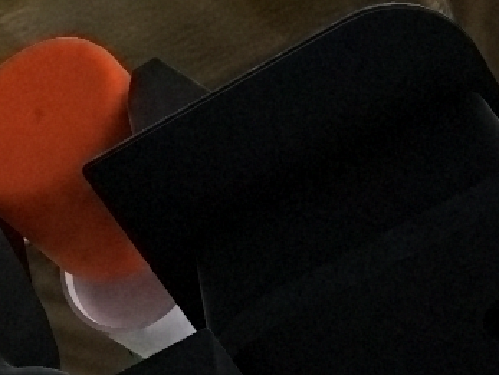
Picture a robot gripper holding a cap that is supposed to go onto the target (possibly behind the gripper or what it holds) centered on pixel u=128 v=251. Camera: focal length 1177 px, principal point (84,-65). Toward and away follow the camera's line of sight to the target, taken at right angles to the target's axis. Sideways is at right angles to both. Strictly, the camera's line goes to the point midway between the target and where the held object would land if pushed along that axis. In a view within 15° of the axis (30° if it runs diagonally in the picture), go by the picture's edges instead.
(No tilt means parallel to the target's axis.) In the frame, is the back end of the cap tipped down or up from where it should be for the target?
up
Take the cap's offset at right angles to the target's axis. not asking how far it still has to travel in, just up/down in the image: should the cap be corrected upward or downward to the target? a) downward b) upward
a
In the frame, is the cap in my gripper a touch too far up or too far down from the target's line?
up
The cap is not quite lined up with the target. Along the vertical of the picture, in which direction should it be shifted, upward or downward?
Downward
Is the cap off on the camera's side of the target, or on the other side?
the other side
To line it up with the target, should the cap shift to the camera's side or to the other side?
the camera's side
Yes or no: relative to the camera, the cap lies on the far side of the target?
Yes
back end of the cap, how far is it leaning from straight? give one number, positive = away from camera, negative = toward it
+3°
